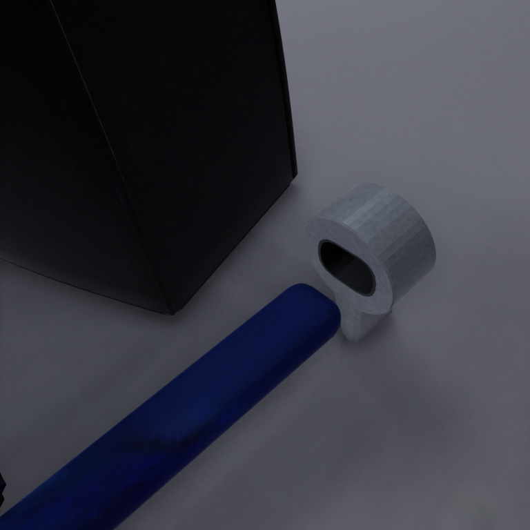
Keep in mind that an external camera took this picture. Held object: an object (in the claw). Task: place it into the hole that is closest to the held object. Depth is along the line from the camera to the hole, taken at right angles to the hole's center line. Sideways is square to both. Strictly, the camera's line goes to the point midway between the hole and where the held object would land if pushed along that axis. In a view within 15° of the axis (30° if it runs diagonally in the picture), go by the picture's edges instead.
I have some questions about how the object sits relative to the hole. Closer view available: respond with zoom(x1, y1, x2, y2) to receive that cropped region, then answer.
zoom(90, 210, 410, 530)
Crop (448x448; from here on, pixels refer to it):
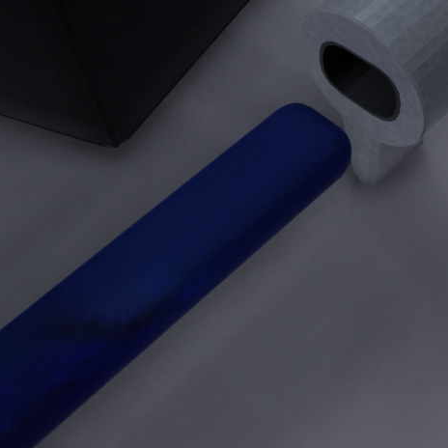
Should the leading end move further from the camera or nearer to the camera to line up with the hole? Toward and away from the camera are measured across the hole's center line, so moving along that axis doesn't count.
nearer
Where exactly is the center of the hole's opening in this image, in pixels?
(358,81)
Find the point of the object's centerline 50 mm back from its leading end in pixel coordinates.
(132,291)
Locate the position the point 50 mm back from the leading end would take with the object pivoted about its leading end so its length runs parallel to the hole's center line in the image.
(134,294)
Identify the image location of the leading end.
(328,126)
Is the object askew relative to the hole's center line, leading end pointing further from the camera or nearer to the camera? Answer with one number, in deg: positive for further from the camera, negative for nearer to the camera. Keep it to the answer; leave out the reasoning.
1
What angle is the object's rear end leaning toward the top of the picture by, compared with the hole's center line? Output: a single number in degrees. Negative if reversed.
1
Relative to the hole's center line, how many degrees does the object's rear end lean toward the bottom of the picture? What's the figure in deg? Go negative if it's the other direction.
-1
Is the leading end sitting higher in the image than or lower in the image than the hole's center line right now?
lower
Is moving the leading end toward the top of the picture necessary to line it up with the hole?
yes
